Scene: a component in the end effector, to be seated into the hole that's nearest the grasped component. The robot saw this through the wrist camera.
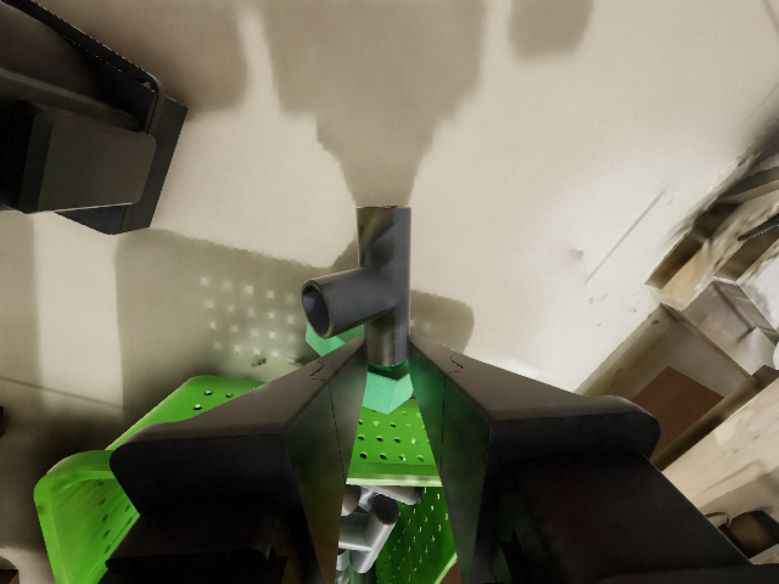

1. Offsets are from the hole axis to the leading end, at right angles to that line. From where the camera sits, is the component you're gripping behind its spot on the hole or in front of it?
In front
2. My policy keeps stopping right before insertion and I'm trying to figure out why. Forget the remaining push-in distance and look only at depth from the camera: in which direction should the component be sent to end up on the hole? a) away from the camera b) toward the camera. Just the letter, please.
a
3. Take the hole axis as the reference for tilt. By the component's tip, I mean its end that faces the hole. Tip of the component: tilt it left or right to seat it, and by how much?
Left by 13.5°
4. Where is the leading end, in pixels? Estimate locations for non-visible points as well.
(386, 353)
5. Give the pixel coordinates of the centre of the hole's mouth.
(384, 355)
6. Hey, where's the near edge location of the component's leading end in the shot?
(383, 367)
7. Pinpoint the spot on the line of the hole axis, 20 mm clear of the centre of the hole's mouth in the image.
(394, 320)
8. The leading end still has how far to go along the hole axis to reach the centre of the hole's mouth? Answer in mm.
5 mm
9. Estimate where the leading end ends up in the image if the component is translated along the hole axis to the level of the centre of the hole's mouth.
(384, 361)
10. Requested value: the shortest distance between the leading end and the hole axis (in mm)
5
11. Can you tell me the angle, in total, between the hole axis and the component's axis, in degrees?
13.6
